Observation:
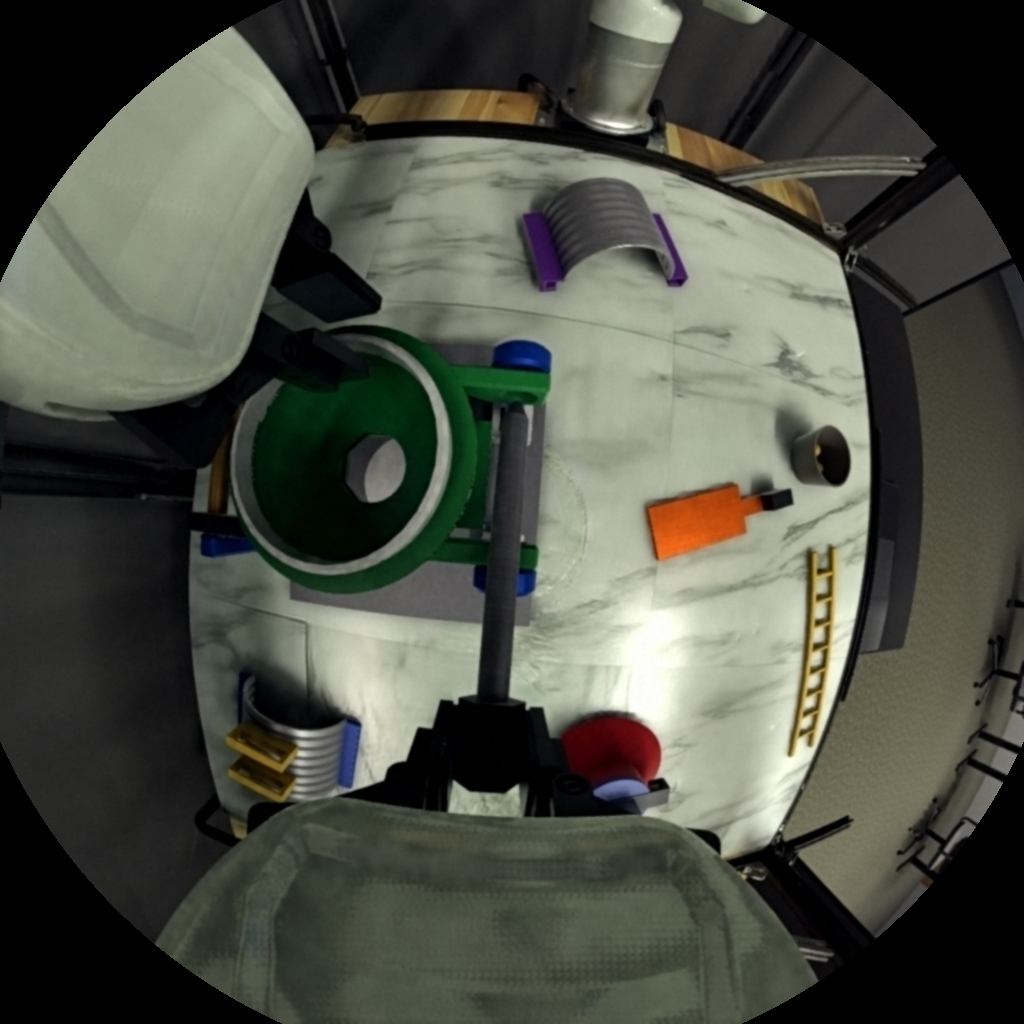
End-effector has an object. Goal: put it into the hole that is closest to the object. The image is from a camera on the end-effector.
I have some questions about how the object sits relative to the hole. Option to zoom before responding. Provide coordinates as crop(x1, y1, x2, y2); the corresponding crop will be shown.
crop(450, 380, 570, 500)
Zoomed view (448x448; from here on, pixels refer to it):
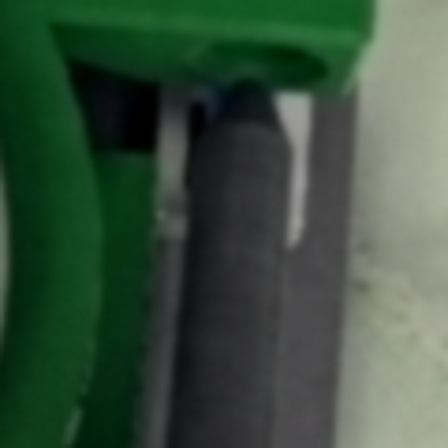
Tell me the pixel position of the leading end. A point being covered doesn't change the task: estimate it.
[249, 85]
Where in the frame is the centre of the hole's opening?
[257, 64]
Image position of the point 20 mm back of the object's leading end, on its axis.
[237, 228]
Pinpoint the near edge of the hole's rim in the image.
[259, 43]
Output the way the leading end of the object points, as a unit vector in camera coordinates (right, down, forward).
[0.08, -0.95, 0.31]
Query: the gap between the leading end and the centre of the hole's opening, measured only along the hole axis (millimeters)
3 mm
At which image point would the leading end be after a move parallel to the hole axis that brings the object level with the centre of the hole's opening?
[252, 59]
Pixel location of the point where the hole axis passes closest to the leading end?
[255, 90]
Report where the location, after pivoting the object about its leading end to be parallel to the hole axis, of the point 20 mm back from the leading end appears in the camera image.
[237, 245]
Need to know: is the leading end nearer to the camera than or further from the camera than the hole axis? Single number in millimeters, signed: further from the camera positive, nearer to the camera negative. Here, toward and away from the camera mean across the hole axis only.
-2
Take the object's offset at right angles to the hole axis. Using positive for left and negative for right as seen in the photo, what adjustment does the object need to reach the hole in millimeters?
-1 mm
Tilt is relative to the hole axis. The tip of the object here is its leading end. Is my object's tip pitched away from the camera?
Yes.
